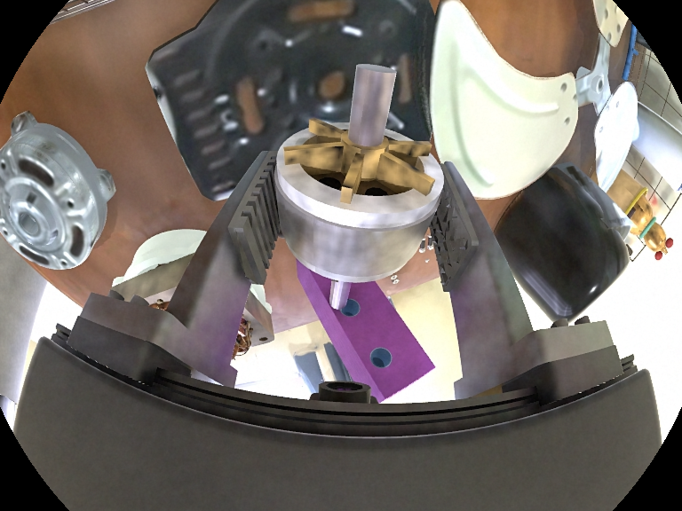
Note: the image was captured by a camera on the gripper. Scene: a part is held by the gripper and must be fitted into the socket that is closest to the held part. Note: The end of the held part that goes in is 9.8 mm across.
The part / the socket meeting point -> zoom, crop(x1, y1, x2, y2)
crop(290, 260, 390, 360)
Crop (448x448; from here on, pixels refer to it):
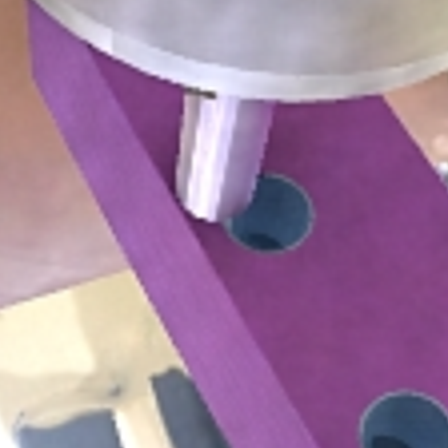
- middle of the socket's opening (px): (267,212)
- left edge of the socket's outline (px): (224,204)
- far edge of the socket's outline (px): (273,176)
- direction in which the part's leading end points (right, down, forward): [-0.09, 0.60, 0.79]
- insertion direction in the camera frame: [-0.09, 0.66, 0.75]
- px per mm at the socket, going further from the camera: 6.3
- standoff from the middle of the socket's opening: 9.2 mm
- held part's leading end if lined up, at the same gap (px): (275,178)
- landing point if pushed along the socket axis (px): (210,220)

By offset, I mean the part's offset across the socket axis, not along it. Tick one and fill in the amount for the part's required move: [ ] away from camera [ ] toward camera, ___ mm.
Away from camera, 2.9 mm

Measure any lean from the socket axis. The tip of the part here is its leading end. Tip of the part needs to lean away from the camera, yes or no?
No

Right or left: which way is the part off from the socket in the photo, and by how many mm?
Left, 7.4 mm

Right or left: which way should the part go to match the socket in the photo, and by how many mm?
Right, 7.4 mm
